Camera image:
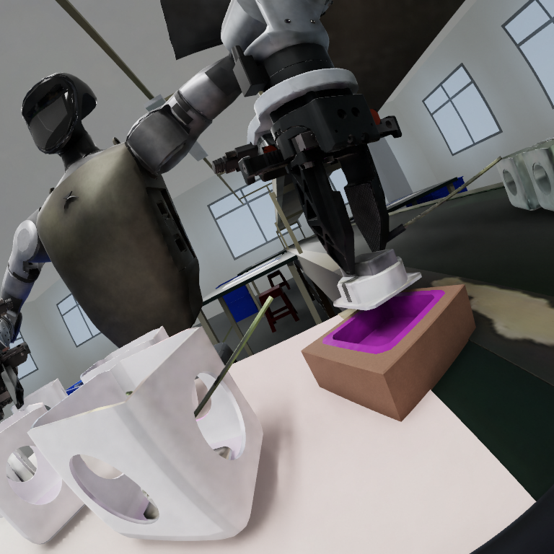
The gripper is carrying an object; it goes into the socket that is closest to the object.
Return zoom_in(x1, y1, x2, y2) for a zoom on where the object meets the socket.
zoom_in(270, 190, 470, 390)
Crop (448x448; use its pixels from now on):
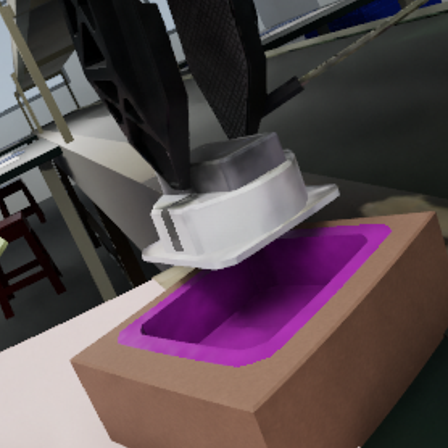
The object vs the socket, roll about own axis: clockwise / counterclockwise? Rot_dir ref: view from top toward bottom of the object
clockwise
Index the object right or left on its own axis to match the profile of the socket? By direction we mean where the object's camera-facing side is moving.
right
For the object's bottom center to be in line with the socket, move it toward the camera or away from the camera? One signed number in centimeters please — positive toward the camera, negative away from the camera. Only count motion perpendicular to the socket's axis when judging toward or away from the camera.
2.85
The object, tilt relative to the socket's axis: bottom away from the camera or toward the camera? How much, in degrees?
toward, 1°
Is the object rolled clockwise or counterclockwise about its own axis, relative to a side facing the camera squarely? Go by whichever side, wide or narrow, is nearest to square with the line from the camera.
counterclockwise
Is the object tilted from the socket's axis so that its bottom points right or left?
left
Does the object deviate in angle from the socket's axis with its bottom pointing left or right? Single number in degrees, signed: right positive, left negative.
-3
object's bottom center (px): x=241, y=230
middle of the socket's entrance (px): x=252, y=285
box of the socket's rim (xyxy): [130, 232, 376, 353]
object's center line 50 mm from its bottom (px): x=181, y=74
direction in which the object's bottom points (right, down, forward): [0.40, 0.91, 0.10]
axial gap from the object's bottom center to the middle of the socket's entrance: 0.63 cm
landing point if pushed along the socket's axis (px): x=249, y=248
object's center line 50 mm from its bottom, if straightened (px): x=173, y=78
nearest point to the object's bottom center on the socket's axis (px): x=244, y=265
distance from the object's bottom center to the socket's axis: 2.87 cm
